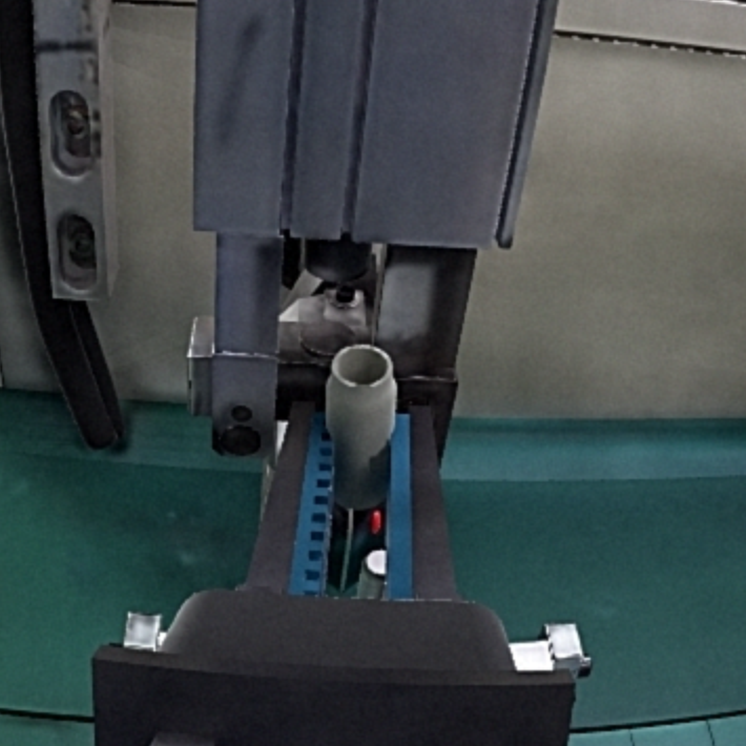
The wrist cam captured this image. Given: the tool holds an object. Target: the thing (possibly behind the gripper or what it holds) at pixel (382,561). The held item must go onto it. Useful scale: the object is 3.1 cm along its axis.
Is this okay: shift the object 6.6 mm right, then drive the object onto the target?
No. Tilt the object's top 3.6° right and 6.3° to the far side, pivoting on its leading end. Then make that move, and push it straight on.
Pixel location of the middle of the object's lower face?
(358, 486)
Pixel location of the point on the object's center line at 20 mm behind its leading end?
(360, 411)
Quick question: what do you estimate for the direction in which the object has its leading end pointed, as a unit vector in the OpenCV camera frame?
[-0.01, 0.83, 0.56]
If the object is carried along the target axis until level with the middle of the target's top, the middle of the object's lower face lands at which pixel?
(347, 558)
